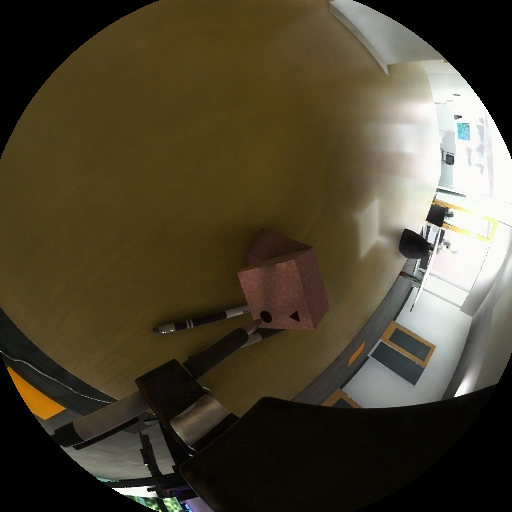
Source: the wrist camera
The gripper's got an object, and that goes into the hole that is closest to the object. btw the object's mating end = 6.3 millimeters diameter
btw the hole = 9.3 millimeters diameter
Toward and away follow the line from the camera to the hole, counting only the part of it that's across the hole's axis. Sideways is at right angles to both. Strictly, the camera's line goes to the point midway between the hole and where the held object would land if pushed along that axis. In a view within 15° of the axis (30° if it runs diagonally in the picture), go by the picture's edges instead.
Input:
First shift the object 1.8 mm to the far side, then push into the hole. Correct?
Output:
Yes. It's already straight, so go ahead.
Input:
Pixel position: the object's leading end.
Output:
(262, 318)
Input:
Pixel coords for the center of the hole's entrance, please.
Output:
(266, 316)
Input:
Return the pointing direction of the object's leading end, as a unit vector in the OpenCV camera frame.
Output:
[0.62, -0.25, 0.75]
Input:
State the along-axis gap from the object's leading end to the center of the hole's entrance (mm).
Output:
4.8 mm
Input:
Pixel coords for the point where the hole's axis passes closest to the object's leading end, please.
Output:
(261, 320)
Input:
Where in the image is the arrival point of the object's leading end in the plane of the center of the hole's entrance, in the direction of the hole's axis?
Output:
(267, 315)
